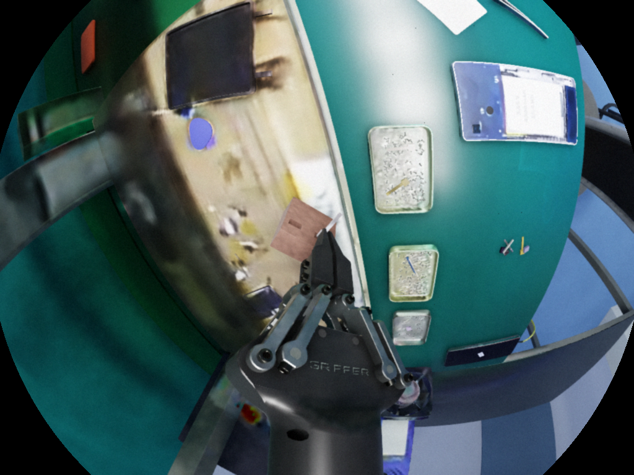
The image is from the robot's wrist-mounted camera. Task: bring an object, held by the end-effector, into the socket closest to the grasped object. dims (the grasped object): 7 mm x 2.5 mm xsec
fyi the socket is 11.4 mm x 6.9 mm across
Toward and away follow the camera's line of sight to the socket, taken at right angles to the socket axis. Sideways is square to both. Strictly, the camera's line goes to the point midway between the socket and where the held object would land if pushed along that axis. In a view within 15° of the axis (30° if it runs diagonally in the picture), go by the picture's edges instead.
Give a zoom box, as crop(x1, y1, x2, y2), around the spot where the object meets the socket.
crop(270, 180, 370, 280)
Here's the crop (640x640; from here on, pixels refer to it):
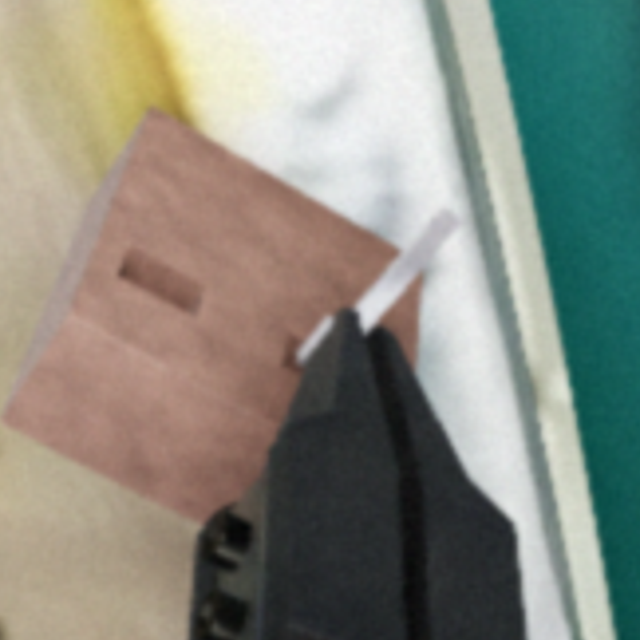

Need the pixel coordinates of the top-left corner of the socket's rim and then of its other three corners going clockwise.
(288, 332), (360, 372), (356, 405), (281, 365)

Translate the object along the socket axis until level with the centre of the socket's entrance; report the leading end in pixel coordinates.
(305, 387)

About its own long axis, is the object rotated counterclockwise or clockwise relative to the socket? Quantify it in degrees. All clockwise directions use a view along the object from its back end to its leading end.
Hard to tell from this view: probably between 6 degrees clockwise and 25 degrees counterclockwise. I'd look again from closer, or from another side.

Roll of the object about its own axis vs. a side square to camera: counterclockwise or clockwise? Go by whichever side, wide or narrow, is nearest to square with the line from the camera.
counterclockwise

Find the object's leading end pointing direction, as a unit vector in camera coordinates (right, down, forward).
[-0.54, 0.63, 0.56]

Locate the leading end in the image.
(321, 368)

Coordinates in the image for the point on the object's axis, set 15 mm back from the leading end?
(389, 290)

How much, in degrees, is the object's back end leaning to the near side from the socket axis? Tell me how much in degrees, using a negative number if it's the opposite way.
-2

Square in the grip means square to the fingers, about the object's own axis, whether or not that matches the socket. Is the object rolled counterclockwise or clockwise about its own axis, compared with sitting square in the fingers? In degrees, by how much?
Can't tell exactly from this view: somewhere between 22 degrees clockwise and 8 degrees counterclockwise. I'd look again from closer, or from another side.

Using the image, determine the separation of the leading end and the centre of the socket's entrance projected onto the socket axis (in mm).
3.8

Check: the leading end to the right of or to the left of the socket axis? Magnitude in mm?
0.0 mm

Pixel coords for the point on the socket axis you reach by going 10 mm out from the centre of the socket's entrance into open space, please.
(363, 319)

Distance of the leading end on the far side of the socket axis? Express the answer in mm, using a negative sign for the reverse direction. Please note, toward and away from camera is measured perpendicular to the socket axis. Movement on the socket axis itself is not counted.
-5.4

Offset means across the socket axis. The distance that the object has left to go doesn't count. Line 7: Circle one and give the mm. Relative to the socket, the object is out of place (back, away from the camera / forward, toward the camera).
Forward, toward the camera, 5.4 mm

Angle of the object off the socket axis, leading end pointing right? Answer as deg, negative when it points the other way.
-1

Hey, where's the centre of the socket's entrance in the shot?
(321, 368)

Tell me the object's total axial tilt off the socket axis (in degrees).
2
